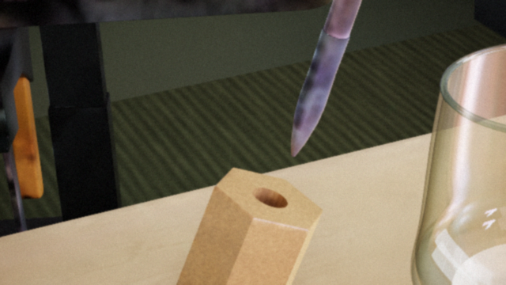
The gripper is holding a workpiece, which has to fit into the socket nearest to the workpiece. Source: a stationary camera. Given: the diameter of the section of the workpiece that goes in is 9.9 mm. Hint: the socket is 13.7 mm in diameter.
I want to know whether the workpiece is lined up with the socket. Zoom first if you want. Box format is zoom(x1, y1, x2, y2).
zoom(200, 60, 380, 240)
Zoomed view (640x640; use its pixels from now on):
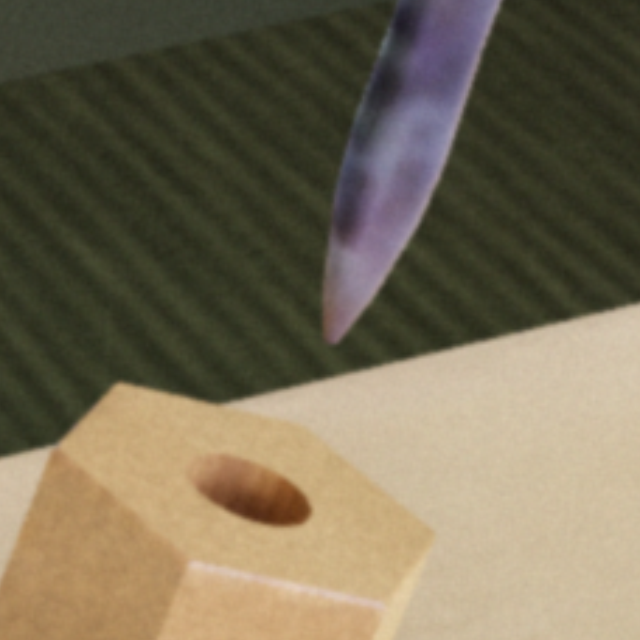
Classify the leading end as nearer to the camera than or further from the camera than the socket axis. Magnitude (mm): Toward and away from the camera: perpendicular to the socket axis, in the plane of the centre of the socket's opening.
further, 6.2 mm
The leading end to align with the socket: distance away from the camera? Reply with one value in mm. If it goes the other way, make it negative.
-6.2
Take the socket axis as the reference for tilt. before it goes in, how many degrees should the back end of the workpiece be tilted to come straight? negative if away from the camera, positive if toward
-6.6°
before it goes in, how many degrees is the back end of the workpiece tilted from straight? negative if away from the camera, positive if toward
+6.6°
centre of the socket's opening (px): [248, 489]
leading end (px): [330, 340]
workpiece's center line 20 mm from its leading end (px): [389, 171]
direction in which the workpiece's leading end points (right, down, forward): [-0.28, 0.83, 0.48]
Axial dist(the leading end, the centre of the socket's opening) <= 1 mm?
no
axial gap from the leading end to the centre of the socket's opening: 15.8 mm
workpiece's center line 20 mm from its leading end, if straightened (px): [402, 166]
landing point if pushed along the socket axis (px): [275, 473]
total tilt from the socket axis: 7.2°
